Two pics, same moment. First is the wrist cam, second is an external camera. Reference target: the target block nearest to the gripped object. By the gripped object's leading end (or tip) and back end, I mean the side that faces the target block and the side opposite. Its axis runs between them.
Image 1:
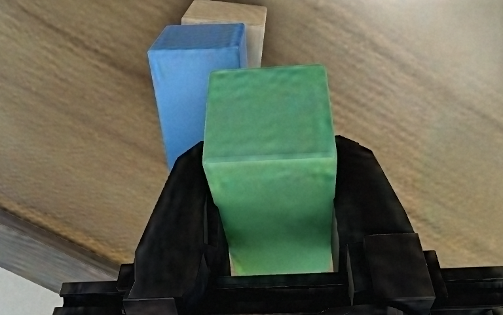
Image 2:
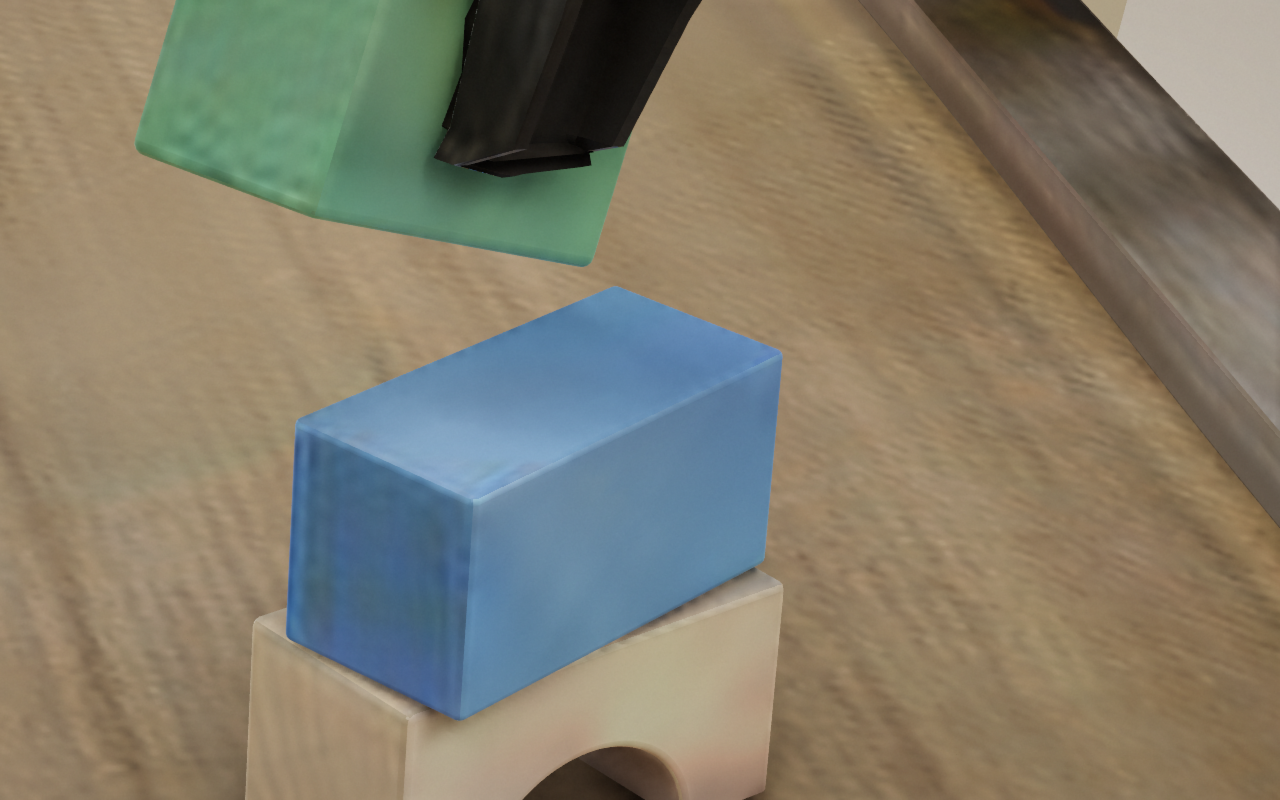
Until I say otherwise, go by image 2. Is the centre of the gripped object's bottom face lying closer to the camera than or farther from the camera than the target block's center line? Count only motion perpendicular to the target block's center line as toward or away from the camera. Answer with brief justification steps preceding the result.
Image 2: leading end at [366, 212], target block at [544, 384]
Image 1: leading end at [273, 138], target block at [203, 134]
Let g be the gap along the axis, d the offset away from image 2's camera, and s the offset to the right in image 2
s ≈ -22.2 mm
In image 2 it looks 18.8 mm out along the axis: 0.91 g + 0.42 d + 0.01 s = 18.8
In image 1 it looks 19.9 mm across the axis (right is positive): 0.87 d - 0.49 s = 19.9
Solving: g = 16.1 mm, d = 10.4 mm
Answer: farther

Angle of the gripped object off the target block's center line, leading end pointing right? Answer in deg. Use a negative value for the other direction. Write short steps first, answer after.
Leading end at [366, 212]
20 mm back along its center line: [415, 50]
If it were straight, that would be at [374, 54]
The difference has a component of 39.5 px right
At about 8.56 px/mm, that's 39.5 / 8.56 = 4.6 mm
Its back end leans asin(4.6 / 20) = 13° that way, so its leading end points left
Answer: -13

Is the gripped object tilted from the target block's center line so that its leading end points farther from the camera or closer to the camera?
closer

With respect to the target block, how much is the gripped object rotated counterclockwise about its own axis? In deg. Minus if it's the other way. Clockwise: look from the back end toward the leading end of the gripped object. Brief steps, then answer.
Across its leading end, its midline runs from [273, 178] to [461, 247]
Matched to the target block, that would run from [274, 178] to [460, 247]
So it's rolled about 1° counterclockwise
Answer: 1

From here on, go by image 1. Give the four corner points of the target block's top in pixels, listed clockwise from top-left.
[145, 50], [238, 45], [252, 206], [174, 208]

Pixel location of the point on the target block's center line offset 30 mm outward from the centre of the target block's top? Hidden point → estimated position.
[188, 183]

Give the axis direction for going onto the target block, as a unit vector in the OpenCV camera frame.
[0.05, -0.50, 0.87]

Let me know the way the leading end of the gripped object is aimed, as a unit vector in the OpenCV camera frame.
[0.00, -0.79, 0.61]

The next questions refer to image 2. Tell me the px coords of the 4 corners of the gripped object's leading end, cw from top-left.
[122, 149], [412, 205], [597, 272], [314, 220]

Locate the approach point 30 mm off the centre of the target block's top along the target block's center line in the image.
[560, 149]

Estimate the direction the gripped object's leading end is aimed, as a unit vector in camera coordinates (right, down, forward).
[-0.29, 0.95, 0.10]

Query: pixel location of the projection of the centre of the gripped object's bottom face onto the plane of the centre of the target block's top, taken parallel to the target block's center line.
[359, 335]

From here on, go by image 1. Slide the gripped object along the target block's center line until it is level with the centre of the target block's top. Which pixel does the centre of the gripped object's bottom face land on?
[274, 115]
